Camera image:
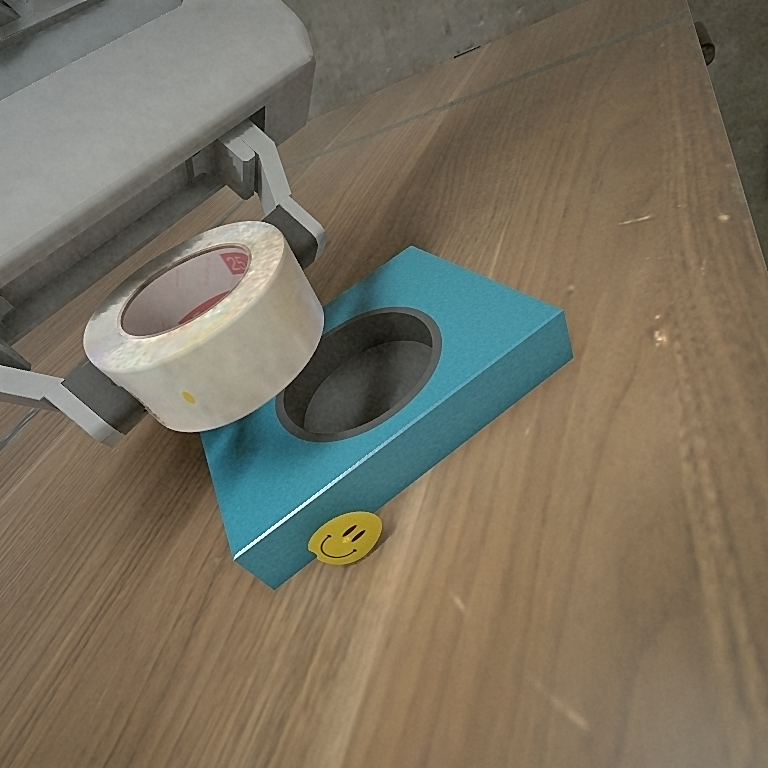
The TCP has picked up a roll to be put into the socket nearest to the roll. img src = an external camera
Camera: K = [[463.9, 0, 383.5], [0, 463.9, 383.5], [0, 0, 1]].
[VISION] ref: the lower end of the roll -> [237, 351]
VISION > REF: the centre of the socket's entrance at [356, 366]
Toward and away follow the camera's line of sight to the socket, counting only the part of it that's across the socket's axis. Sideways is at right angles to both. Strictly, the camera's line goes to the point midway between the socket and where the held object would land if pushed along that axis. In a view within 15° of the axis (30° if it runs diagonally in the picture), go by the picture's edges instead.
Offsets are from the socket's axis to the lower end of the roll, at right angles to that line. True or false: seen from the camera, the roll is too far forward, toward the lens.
True
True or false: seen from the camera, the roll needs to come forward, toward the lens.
False
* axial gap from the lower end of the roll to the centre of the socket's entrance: 38.8 mm
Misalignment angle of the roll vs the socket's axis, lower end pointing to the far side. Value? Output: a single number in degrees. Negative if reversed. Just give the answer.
7
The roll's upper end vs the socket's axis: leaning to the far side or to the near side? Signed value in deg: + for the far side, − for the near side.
-7
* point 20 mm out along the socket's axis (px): [333, 330]
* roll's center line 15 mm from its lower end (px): [212, 318]
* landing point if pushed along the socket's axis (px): [296, 422]
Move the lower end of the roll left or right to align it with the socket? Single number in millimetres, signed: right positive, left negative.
32.7
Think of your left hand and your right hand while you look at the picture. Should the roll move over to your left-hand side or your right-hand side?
It should move over to the right-hand side.
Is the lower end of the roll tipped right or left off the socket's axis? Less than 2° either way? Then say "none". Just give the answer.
left
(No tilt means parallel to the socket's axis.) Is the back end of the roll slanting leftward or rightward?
It slants rightward.
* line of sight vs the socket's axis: 56°
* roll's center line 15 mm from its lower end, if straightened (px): [209, 317]
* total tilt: 7°
